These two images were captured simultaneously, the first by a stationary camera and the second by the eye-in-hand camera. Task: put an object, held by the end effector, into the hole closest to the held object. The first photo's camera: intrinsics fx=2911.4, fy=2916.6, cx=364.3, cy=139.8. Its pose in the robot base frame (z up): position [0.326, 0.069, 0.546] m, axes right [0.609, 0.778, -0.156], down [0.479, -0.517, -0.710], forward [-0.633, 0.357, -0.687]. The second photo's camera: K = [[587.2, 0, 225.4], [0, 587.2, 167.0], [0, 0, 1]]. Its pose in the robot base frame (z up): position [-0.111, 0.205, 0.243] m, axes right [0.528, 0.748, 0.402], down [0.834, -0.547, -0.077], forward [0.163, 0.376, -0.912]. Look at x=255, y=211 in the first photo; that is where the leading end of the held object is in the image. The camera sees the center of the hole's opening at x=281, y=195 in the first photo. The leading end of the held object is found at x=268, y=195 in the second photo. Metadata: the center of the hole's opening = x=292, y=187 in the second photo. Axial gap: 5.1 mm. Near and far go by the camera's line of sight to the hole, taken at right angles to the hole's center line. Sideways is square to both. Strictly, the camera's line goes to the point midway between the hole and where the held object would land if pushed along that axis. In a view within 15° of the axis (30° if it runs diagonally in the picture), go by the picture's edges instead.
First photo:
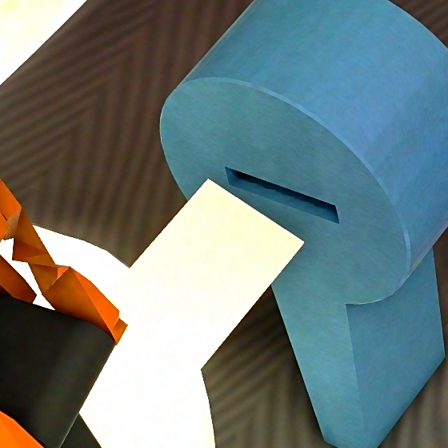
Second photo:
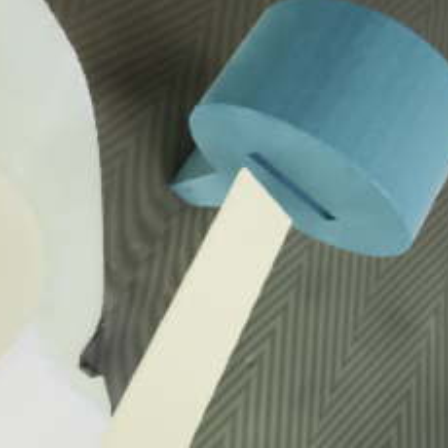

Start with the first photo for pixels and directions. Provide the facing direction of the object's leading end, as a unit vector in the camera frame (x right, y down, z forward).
[0.49, -0.59, 0.65]
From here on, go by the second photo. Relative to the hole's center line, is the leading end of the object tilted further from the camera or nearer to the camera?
further
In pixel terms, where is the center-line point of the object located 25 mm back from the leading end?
x=226, y=282
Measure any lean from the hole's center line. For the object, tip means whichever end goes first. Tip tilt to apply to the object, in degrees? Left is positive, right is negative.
-5.8°
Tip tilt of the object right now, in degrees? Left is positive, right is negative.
+5.8°
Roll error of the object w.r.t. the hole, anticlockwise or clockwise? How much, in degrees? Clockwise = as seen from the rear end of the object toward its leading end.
clockwise, 24.3 degrees
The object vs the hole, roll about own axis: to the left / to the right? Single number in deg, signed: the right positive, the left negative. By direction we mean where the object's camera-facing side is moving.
24.3
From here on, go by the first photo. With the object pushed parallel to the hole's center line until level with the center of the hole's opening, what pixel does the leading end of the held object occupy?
x=268, y=195
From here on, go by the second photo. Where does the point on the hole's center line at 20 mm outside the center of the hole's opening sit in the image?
x=252, y=252
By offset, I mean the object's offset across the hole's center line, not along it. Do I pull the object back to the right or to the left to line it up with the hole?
right
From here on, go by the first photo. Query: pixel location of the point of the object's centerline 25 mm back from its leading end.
x=194, y=283
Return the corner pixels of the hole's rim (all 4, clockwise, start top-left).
x=224, y=166, x=335, y=205, x=339, y=224, x=229, y=184
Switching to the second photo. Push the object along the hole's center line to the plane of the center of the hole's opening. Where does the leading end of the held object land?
x=278, y=179
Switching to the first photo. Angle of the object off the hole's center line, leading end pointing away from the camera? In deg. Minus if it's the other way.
7.0
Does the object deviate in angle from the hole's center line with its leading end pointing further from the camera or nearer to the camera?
further
